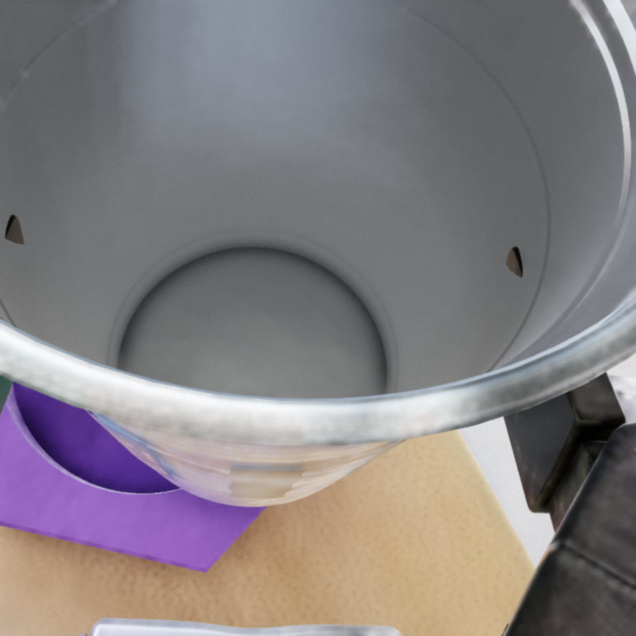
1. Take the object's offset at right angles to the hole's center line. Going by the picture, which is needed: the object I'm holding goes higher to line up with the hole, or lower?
higher
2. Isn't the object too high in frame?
No
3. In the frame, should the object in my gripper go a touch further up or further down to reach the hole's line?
up
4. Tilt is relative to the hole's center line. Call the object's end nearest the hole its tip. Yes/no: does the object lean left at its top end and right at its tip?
yes
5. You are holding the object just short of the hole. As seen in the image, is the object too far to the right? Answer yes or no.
Yes
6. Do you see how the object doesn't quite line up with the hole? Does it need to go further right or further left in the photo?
It needs to go further left.
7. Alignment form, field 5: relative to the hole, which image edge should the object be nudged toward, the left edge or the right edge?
Left edge
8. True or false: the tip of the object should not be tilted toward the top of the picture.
False
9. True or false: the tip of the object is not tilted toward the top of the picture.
True
